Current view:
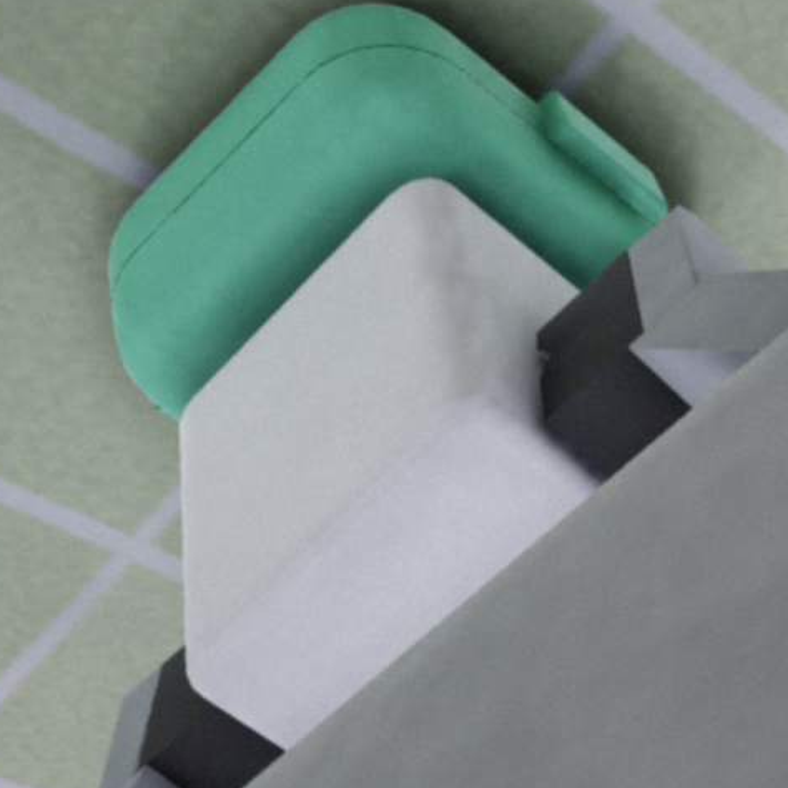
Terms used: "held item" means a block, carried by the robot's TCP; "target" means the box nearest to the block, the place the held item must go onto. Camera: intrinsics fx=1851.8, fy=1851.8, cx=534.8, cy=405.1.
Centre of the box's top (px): [451, 382]
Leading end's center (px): [429, 402]
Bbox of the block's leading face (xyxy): [157, 155, 694, 614]
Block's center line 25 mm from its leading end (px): [458, 579]
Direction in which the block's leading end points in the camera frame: [-0.13, -0.53, 0.84]
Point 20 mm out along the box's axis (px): [491, 533]
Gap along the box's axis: 5 mm
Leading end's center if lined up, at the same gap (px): [460, 419]

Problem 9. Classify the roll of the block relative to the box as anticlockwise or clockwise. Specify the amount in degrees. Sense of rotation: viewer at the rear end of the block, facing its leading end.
Clockwise, 0.1°

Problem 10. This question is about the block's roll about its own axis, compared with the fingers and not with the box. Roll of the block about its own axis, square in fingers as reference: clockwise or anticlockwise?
Anticlockwise

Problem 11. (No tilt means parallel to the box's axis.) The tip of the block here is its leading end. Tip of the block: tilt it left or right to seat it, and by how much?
Left by 2.4°

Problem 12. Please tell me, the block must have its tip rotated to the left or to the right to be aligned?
To the left.

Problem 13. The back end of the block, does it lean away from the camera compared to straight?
No

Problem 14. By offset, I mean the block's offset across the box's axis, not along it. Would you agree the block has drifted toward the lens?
Yes

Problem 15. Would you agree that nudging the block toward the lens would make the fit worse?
Yes
